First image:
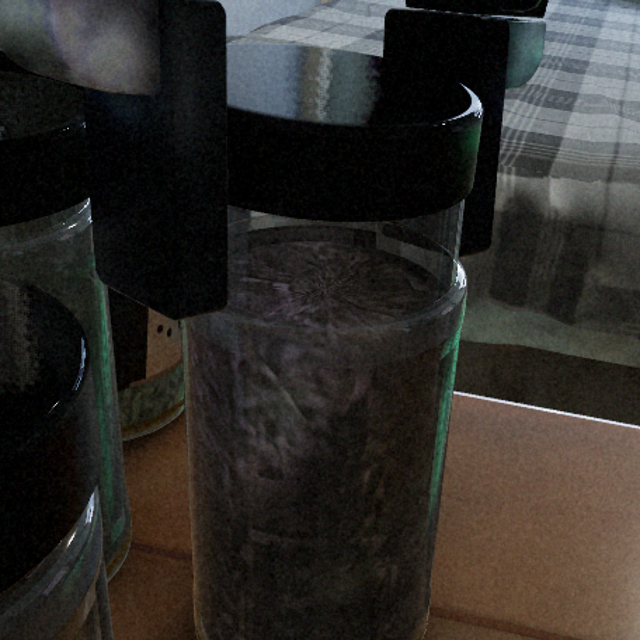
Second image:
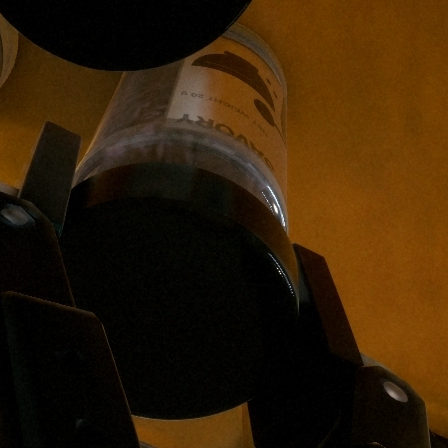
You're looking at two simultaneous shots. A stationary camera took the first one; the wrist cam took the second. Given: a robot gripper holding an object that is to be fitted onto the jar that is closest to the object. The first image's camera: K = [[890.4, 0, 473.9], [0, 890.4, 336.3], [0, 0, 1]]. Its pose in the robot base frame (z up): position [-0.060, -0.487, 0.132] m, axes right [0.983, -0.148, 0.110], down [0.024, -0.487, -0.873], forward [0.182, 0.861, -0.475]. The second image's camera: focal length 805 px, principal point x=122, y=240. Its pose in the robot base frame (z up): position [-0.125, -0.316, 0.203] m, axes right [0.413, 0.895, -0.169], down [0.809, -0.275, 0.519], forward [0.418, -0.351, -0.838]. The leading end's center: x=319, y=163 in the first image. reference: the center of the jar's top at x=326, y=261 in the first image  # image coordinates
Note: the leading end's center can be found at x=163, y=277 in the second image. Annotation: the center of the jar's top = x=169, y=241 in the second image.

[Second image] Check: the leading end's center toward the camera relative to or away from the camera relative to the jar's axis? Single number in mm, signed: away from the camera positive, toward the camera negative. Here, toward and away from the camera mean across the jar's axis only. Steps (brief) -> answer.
The second image: leading end at x=163, y=277, jar at x=169, y=241
The first image: leading end at x=319, y=163, jar at x=326, y=261
Let g be the gap along the axis, d the offset away from the second image's camera, and s the offset to the right in the second image
s ≈ 0.4 mm
In the second image it looks 6.3 mm out along the axis: 0.53 g + 0.85 d = 6.3
In the first image it looks 14.1 mm out along the axis: 0.91 g - 0.22 d + 0.35 s = 14.1
Solving: g = 14.9 mm, d = -1.9 mm
Answer: -1.9
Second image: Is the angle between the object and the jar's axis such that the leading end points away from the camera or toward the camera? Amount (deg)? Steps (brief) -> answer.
Leading end at x=163, y=277
10 mm back along its center line: x=156, y=314
If it were straight, that would be at x=155, y=312
The difference has a component of 1.5 px away from the camera
At about 4.94 px/mm, that's 1.5 / 4.94 = 0.3 mm
Its rear end leans asin(0.3 / 10) = 2° that way, so its leading end points toward the camera
Answer: Toward, 2 deg
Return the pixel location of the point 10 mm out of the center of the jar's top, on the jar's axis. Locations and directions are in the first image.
x=328, y=199
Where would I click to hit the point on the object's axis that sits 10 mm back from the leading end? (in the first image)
x=323, y=94
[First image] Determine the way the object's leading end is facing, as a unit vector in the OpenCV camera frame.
[-0.15, 0.87, 0.47]
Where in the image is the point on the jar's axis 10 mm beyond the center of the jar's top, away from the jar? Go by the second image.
x=163, y=270
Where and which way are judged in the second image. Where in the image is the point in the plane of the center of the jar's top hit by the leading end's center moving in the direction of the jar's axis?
x=173, y=233
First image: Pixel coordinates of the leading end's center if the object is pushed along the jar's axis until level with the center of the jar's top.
x=316, y=257
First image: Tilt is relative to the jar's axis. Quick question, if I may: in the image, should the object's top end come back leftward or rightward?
It should come back 2° leftward.
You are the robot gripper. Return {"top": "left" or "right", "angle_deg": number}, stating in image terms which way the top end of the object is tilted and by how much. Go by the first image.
{"top": "right", "angle_deg": 2}
